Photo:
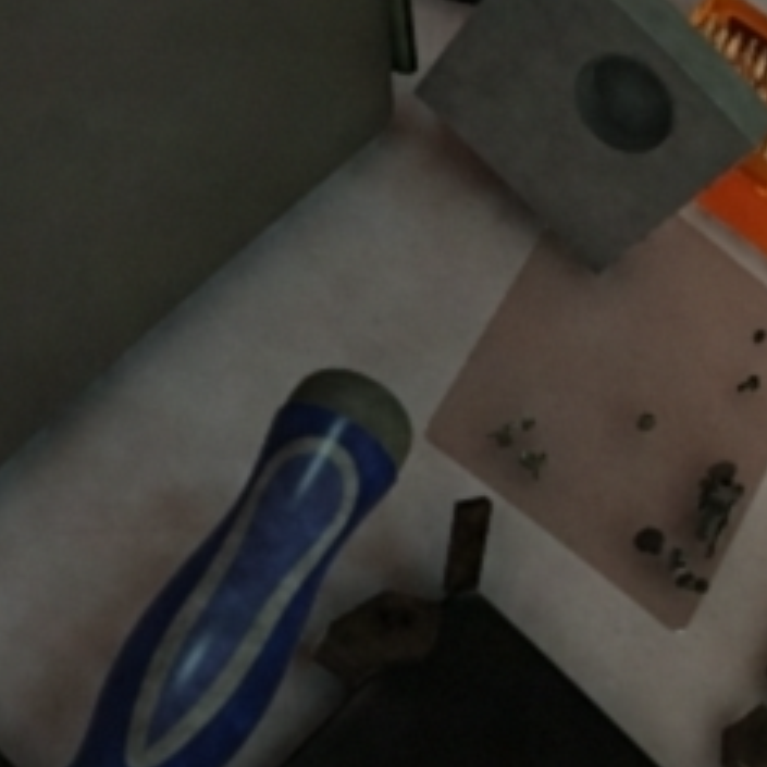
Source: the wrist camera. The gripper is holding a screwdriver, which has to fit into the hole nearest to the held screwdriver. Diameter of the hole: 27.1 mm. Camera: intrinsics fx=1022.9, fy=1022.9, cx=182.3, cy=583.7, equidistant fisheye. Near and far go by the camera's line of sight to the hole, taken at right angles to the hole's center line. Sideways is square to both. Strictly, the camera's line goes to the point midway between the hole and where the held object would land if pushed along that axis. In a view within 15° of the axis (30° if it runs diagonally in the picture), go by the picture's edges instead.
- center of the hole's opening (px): (622, 103)
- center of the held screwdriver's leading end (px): (368, 394)
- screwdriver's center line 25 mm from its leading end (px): (297, 509)
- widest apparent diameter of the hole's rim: 111 px
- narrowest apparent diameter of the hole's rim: 87 px
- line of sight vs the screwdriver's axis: 60°
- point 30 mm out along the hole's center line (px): (574, 150)
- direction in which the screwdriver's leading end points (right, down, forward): [0.52, -0.81, 0.26]
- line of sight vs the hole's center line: 32°
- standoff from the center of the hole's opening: 122.9 mm
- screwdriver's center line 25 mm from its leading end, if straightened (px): (279, 484)
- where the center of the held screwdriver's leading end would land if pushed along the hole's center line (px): (640, 118)

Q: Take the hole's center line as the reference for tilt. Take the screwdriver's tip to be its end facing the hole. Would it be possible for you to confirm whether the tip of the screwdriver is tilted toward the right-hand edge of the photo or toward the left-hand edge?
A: It is tilted toward the left-hand edge.

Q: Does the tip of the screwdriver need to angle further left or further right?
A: Further right

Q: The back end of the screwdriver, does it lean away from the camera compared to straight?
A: Yes

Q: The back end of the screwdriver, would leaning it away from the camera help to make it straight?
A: No
